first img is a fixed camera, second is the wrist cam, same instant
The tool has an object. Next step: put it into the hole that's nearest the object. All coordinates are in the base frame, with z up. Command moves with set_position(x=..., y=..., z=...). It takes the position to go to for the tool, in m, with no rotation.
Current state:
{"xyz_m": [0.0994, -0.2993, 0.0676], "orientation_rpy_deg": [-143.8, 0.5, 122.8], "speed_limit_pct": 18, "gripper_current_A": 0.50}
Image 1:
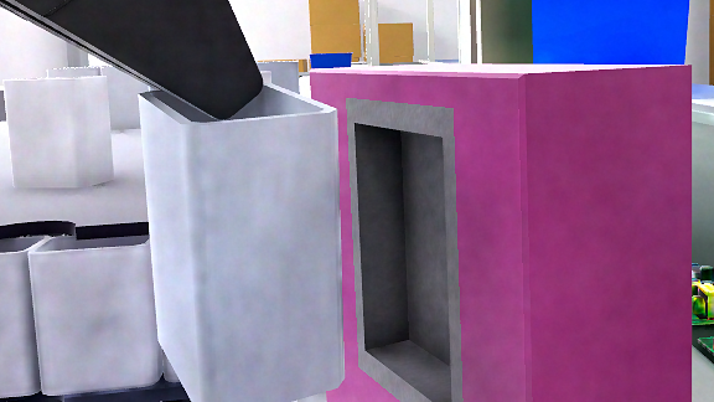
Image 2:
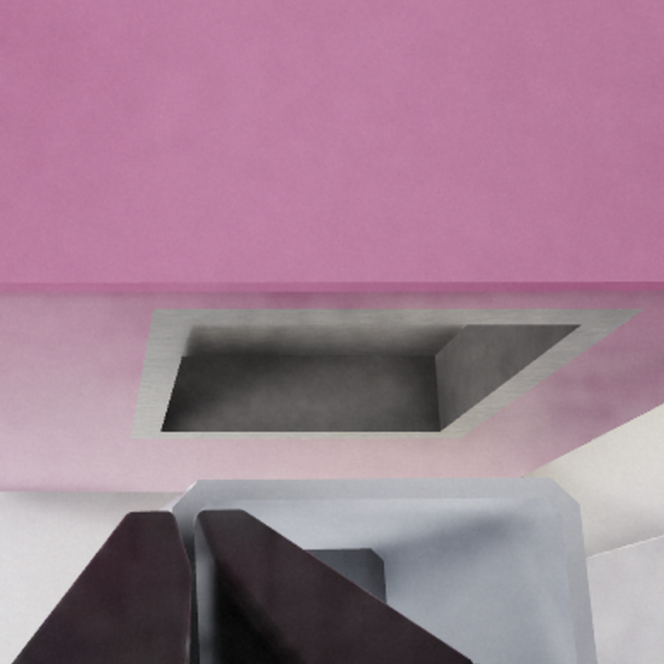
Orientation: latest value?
[-143.8, 0.5, 122.8]
